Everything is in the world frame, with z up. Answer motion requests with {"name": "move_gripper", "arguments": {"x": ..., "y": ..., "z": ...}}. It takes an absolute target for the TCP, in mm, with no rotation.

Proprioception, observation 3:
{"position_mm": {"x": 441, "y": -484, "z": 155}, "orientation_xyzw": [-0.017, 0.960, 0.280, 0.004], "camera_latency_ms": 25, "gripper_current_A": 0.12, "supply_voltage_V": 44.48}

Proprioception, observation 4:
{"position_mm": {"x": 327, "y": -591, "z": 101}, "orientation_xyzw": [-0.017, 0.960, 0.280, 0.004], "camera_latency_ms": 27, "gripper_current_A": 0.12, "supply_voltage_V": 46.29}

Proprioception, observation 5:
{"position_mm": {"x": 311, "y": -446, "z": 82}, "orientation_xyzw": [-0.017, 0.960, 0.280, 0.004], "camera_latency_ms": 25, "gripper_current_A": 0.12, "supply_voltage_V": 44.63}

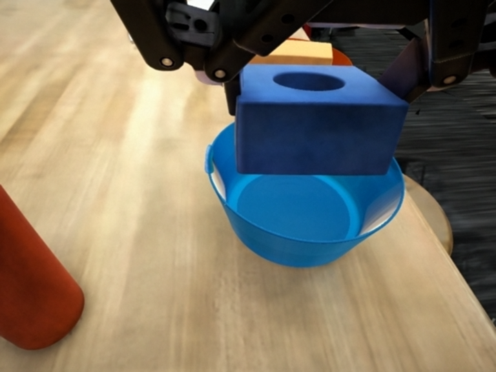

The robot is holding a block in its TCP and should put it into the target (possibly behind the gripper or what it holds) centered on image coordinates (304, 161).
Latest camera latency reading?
25 ms
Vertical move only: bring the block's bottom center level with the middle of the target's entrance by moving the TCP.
{"name": "move_gripper", "arguments": {"x": 311, "y": -446, "z": 70}}
